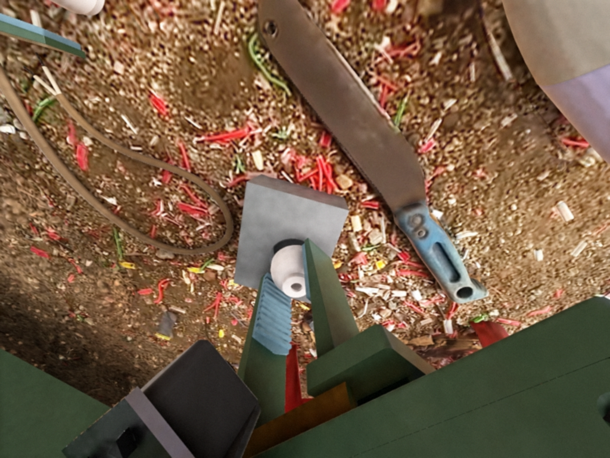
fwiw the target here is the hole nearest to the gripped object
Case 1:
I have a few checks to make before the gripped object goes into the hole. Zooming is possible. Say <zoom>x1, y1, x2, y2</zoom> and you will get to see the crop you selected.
<zoom>250, 210, 350, 310</zoom>
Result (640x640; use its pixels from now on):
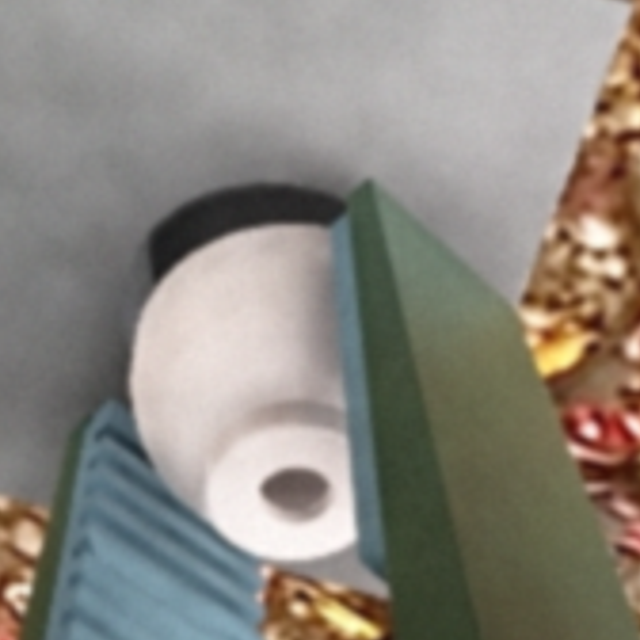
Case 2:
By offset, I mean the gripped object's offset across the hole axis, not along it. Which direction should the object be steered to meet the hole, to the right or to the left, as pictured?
It should be steered to the left.
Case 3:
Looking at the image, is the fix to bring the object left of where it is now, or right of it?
The fix is to bring it left.
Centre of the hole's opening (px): (277, 323)
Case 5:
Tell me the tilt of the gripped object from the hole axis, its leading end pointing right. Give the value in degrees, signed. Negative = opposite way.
-9
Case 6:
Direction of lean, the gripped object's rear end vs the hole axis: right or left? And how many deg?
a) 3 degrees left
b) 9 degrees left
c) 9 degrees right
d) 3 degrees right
c
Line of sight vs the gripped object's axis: 38 degrees
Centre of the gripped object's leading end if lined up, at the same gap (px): (271, 345)
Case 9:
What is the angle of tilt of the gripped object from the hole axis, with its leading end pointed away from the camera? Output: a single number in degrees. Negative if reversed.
-1
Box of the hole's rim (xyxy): [123, 183, 434, 449]
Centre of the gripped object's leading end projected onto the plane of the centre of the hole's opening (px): (294, 329)
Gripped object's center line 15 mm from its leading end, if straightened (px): (270, 435)
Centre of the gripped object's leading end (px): (289, 351)
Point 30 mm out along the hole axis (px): (233, 499)
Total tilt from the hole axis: 9 degrees
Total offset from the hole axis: 2.2 mm
